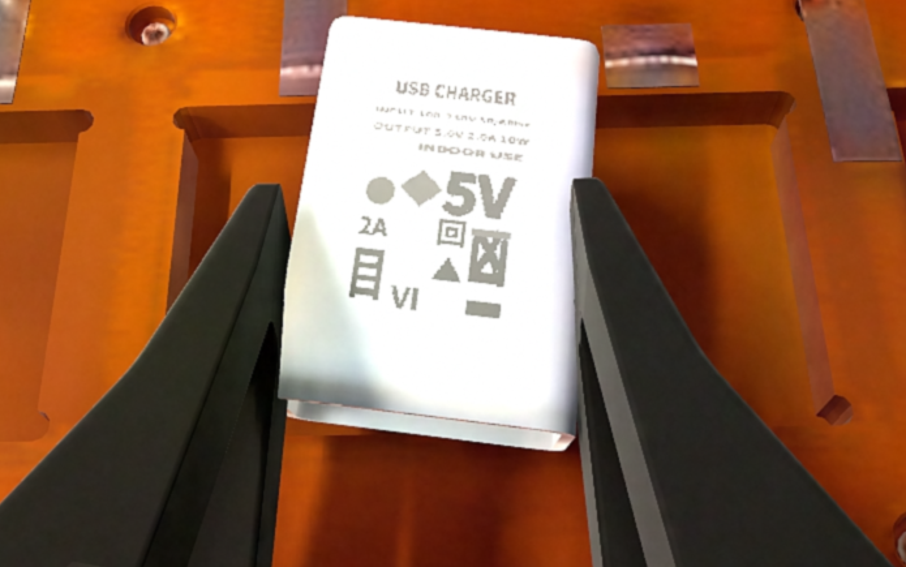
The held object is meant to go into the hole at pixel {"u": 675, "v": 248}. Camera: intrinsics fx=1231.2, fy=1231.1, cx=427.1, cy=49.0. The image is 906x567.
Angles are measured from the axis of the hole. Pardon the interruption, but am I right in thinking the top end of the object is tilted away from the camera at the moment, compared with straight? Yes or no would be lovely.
No
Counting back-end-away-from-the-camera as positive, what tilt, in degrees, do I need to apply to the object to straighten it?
8.4 degrees
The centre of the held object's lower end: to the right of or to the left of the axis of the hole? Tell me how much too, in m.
0.0295 m left
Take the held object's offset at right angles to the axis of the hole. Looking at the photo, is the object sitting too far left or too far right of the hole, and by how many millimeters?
Too far left, 29.5 mm
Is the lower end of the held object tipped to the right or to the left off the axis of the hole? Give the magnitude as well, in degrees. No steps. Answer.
2.0 degrees left
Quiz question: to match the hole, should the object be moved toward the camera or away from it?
Away from it
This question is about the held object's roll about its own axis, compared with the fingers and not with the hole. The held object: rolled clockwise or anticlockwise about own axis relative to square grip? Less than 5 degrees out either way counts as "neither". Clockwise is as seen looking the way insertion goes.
Clockwise
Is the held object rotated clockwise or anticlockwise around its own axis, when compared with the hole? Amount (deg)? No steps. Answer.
7.8 degrees clockwise
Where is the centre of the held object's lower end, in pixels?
(445, 253)
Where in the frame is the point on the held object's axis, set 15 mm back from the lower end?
(443, 224)
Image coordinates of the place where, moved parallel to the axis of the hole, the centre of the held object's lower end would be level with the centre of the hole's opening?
(446, 264)
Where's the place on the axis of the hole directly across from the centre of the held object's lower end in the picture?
(679, 237)
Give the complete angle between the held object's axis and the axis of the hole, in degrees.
8.6
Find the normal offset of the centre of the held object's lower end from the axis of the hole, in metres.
0.0305
